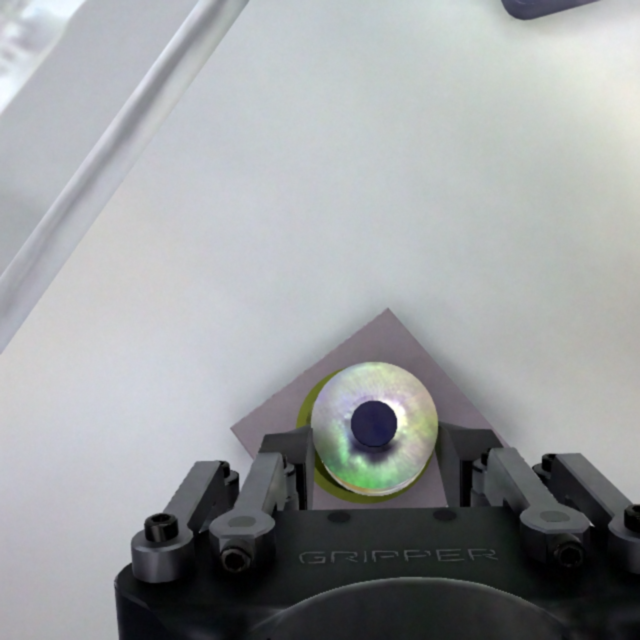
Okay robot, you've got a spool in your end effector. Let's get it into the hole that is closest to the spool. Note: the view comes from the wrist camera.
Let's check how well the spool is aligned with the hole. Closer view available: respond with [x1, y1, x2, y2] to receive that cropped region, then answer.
[260, 360, 500, 600]
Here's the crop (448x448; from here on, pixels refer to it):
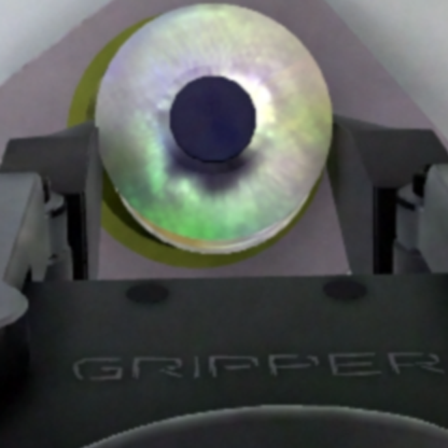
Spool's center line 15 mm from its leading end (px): (212, 132)
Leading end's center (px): (212, 145)
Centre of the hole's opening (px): (196, 134)

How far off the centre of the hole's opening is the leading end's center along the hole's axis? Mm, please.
Unclear when looking along the axis: about 0 to 18 mm. A side view would help.

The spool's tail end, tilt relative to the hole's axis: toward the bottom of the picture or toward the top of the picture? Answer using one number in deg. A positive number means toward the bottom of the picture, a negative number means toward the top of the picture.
1

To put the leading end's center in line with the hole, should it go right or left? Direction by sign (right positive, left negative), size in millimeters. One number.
-2.8

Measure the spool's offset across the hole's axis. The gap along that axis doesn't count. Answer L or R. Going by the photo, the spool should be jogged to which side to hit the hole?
L

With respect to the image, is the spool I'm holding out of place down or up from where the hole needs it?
down

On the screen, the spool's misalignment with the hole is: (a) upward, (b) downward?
(b) downward
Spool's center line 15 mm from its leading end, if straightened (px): (213, 130)
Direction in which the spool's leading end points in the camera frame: [0.07, 0.31, 0.95]
